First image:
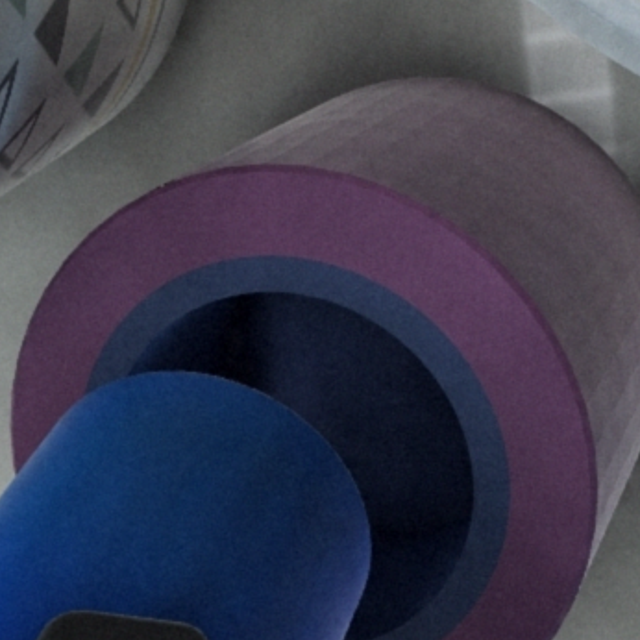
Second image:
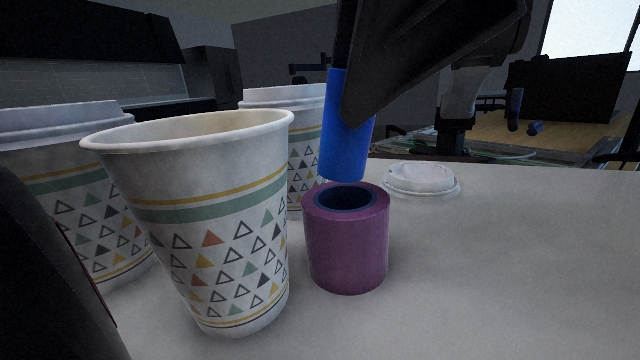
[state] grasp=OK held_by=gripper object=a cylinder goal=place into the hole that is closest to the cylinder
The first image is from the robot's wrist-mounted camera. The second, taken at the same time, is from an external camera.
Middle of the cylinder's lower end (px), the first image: [201, 523]
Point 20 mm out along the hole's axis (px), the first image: [210, 557]
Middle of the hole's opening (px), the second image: [344, 196]

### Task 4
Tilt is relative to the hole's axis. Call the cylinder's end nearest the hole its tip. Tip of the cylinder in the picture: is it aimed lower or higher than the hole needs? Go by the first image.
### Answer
higher

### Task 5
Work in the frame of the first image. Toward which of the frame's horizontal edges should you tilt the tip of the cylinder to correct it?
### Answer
Toward the bottom edge
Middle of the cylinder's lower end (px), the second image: [340, 173]
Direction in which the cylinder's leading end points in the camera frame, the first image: [0.27, -0.55, 0.79]
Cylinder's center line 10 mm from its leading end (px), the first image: [165, 588]

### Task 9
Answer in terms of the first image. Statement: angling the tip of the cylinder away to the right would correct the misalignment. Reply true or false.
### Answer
true

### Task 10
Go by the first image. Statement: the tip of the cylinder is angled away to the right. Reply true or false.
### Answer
false
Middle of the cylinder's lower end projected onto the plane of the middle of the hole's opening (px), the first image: [267, 458]
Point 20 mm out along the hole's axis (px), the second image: [343, 168]
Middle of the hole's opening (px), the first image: [285, 477]

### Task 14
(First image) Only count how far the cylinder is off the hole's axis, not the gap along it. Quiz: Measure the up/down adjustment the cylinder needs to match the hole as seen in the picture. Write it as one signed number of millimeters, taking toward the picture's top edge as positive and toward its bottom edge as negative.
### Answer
-1.7 mm
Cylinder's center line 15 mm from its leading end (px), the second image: [343, 150]
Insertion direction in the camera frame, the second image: [0.07, 0.92, 0.38]
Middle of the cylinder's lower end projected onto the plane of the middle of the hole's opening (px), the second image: [341, 197]

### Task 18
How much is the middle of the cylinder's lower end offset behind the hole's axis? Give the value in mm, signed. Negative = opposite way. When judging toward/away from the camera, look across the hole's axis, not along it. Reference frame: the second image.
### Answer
-0.8
